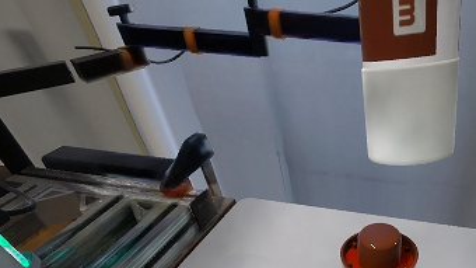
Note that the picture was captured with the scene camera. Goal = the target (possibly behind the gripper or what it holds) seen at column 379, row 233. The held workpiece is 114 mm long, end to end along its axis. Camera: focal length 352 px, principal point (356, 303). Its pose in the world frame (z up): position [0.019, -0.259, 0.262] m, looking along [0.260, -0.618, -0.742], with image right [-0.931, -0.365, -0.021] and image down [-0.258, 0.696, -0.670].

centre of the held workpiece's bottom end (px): (410, 153)
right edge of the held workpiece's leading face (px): (453, 150)
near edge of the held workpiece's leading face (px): (410, 166)
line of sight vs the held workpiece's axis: 76°
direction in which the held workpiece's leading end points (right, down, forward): [0.10, 0.80, 0.59]
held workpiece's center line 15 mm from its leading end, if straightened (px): (417, 71)
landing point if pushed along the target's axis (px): (404, 216)
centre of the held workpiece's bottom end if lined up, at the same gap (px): (381, 170)
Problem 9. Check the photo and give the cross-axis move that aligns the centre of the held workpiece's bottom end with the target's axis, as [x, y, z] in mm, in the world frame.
[3.4, 8.7, 0.0]
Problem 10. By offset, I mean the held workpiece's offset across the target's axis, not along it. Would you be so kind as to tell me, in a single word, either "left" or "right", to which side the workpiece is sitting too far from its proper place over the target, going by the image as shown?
right
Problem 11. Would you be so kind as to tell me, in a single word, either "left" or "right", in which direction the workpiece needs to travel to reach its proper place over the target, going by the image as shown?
left
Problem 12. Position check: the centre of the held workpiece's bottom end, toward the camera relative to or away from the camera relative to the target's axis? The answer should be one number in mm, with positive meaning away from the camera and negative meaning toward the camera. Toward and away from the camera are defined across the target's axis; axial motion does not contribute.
7.5
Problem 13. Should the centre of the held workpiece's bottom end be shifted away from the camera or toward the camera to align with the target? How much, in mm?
toward, 7.5 mm
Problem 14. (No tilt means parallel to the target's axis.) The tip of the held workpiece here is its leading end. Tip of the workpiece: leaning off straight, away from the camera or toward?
Toward
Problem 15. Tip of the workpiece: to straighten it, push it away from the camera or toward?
Away
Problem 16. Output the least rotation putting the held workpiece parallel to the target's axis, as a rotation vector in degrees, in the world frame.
[-9, -8, 0]
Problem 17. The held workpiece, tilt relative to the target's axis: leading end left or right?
right
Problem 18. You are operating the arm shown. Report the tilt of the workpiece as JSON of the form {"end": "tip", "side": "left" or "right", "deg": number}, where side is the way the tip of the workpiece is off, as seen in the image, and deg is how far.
{"end": "tip", "side": "right", "deg": 6}
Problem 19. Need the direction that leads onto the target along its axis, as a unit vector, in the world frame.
[0.00, 0.00, -1.00]
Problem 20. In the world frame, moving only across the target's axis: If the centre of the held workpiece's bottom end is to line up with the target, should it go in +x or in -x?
+x
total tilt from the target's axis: 12°
